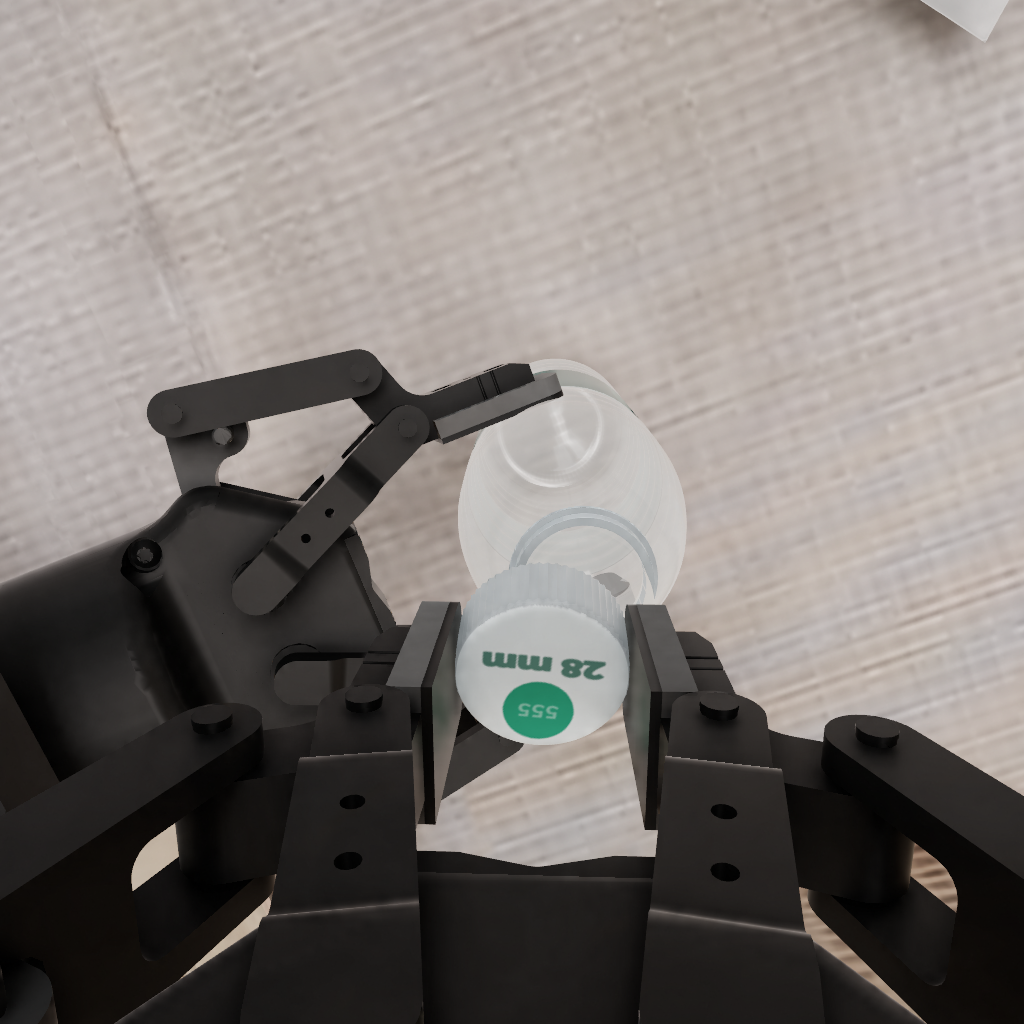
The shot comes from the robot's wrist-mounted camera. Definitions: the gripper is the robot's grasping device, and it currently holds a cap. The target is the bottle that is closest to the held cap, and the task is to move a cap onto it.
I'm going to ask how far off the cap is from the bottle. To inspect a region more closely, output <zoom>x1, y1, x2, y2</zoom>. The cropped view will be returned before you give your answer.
<zoom>330, 410, 740, 820</zoom>
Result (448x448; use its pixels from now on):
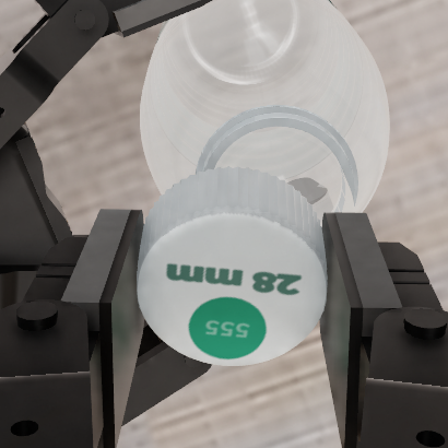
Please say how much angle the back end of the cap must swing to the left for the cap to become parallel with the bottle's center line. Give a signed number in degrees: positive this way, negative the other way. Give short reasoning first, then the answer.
Leading end at (232, 245)
10 mm back along its center line: (232, 281)
If it were straight, that would be at (233, 269)
The difference has a component of 2.9 px to the left
At about 6.29 px/mm, that's 2.9 / 6.29 = 0.5 mm
Its back end leans asin(0.5 / 10) = 3° that way, so its leading end points to the right
Answer: -3
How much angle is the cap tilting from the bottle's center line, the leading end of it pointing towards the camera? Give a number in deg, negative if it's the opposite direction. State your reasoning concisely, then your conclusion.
Leading end at (232, 245)
10 mm back along its center line: (232, 281)
If it were straight, that would be at (233, 269)
The difference has a component of 12.0 px further from the camera
At about 5.87 px/mm, that's 12.0 / 5.87 = 2.0 mm
Its back end leans asin(2.0 / 10) = 12° that way, so its leading end points nearer to the camera
Answer: +12
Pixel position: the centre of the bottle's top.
(281, 214)
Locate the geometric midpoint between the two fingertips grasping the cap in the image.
(231, 281)
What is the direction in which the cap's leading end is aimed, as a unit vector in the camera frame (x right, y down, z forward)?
[0.04, -0.43, 0.90]
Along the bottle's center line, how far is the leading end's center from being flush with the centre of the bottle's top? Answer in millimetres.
10.9 mm
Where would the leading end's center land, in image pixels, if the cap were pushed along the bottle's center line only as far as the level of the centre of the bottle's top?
(231, 223)
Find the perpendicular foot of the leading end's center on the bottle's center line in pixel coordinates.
(286, 236)
